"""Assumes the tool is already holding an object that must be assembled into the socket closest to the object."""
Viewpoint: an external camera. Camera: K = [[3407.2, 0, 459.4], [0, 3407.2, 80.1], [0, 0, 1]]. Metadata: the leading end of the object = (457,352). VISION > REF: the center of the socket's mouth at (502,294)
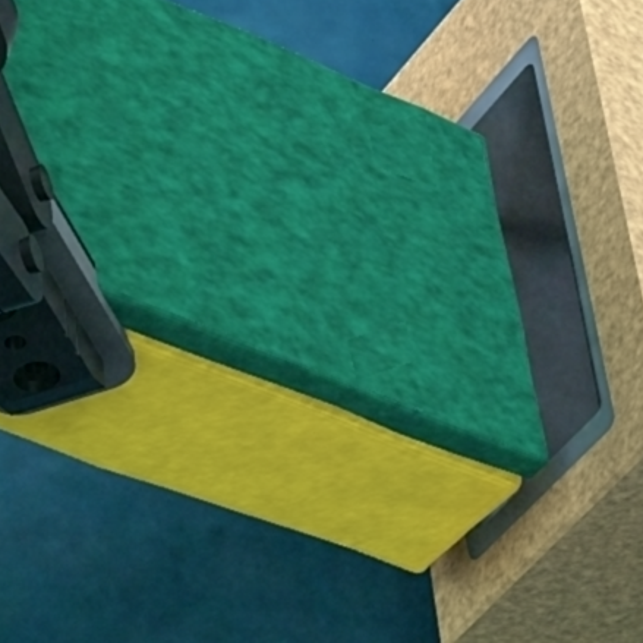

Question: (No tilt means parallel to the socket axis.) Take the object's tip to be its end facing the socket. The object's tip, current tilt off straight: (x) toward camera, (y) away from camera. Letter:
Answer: y

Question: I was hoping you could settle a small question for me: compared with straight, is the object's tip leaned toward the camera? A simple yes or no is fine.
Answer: No

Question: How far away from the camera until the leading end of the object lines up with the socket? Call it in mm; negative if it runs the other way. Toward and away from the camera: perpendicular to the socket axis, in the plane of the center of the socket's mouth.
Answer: -3.4

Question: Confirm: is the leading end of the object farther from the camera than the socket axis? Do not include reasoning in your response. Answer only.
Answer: yes

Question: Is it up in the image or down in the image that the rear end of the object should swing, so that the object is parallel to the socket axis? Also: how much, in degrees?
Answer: down, 4°

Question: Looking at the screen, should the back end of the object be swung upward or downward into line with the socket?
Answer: downward

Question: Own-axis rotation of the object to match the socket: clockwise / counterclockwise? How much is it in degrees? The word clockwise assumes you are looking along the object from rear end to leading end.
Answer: clockwise, 1°

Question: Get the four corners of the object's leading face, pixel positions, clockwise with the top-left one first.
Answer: (369,252), (491,134), (557,464), (422,582)

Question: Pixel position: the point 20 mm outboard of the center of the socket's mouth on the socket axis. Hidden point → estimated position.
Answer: (397,260)

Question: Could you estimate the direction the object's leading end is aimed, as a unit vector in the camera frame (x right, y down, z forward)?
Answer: [0.78, 0.35, 0.52]

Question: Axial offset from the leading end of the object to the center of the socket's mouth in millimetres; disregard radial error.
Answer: 2.7 mm

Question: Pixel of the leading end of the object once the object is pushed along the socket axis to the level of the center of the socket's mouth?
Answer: (471,356)

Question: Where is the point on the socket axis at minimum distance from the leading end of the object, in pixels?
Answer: (488,289)

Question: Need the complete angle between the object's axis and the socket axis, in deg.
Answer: 5°
